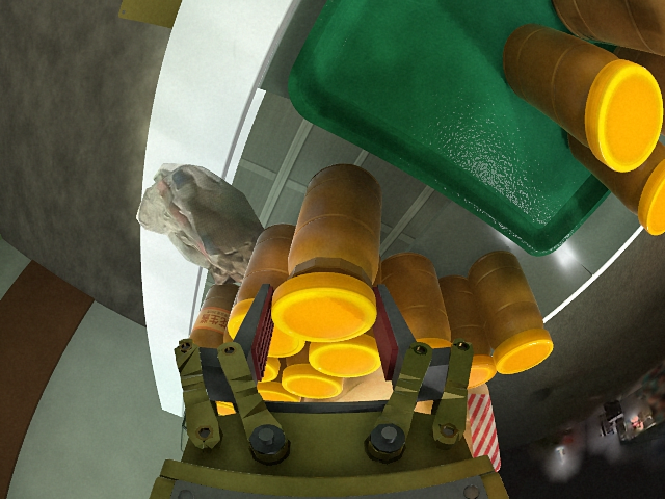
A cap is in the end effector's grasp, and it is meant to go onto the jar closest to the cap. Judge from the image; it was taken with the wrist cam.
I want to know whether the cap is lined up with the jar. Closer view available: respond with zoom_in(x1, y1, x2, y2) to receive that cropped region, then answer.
zoom_in(240, 190, 420, 370)
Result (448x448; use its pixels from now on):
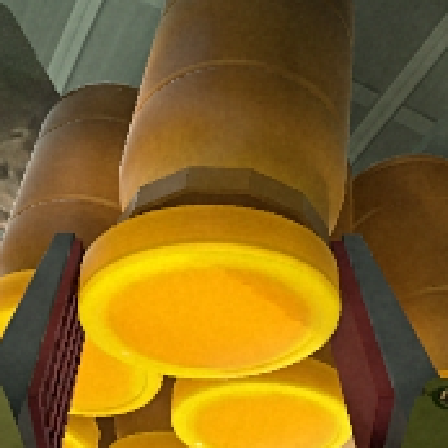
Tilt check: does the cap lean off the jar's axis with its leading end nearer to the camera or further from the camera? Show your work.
Leading end at (209, 284)
10 mm back along its center line: (209, 322)
If it were straight, that would be at (205, 319)
The difference has a component of 2.9 px further from the camera
At about 2.64 px/mm, that's 2.9 / 2.64 = 1.1 mm
Its rear end leans asin(1.1 / 10) = 6° that way, so its leading end points nearer to the camera
Answer: Nearer
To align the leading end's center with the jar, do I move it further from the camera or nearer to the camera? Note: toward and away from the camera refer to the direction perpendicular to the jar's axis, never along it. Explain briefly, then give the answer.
Leading end at (209, 284), jar at (220, 266)
Gap along the axis ≈ 7.6 mm
Pushed straight on, it lands at (211, 259)
Its miss has a component of 5.5 px nearer to the camera
Scale that way ≈ 2.74 px/mm
Offset = 5.5 / 2.74 = 2.0 mm
Answer: Further
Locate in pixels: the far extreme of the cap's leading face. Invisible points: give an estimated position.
(202, 344)
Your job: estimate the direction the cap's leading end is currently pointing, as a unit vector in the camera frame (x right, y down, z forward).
[-0.02, -0.73, 0.69]
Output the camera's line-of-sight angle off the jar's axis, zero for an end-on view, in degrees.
50
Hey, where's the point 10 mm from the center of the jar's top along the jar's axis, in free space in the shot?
(217, 299)
